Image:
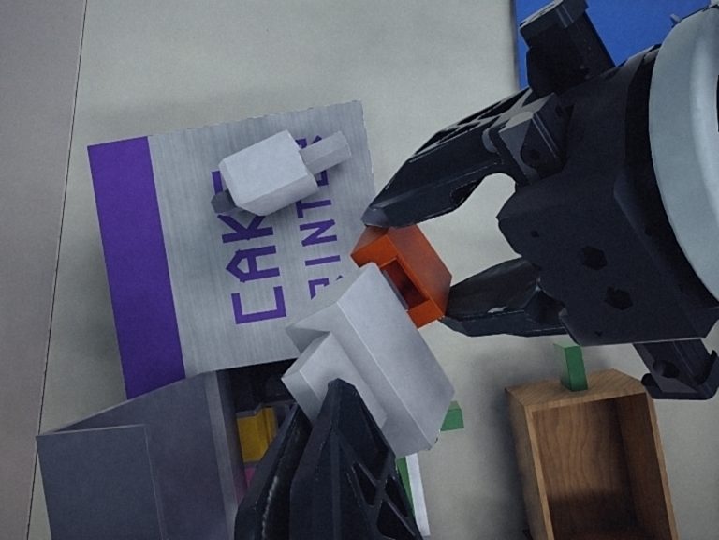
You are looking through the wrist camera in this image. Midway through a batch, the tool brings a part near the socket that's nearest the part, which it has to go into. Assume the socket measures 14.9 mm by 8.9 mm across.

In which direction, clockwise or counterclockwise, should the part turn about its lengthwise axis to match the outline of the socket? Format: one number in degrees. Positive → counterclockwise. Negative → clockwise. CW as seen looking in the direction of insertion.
1
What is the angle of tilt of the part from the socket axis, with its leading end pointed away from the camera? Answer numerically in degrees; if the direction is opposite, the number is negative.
1
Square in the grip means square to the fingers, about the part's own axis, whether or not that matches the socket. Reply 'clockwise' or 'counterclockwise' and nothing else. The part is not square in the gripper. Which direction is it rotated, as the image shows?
clockwise
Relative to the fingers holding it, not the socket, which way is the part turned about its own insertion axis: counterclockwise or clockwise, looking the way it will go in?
Clockwise
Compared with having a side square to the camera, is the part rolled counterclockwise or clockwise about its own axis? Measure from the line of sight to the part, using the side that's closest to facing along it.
clockwise
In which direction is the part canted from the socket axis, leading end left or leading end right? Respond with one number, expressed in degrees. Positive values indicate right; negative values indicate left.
8
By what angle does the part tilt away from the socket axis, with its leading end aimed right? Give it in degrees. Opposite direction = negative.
8
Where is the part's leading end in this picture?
(389, 290)
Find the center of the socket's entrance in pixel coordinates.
(397, 285)
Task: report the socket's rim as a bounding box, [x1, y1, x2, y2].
[369, 257, 425, 312]
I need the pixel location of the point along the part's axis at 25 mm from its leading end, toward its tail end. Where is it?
(360, 328)
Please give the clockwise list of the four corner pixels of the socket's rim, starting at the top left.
(369, 272), (395, 257), (425, 298), (398, 312)
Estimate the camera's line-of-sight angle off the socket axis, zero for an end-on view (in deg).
30°
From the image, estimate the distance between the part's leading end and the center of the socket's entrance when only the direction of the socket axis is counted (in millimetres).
4 mm
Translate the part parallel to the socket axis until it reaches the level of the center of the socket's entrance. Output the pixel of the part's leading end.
(391, 283)
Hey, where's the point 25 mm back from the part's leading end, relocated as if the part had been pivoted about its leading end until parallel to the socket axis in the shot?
(371, 334)
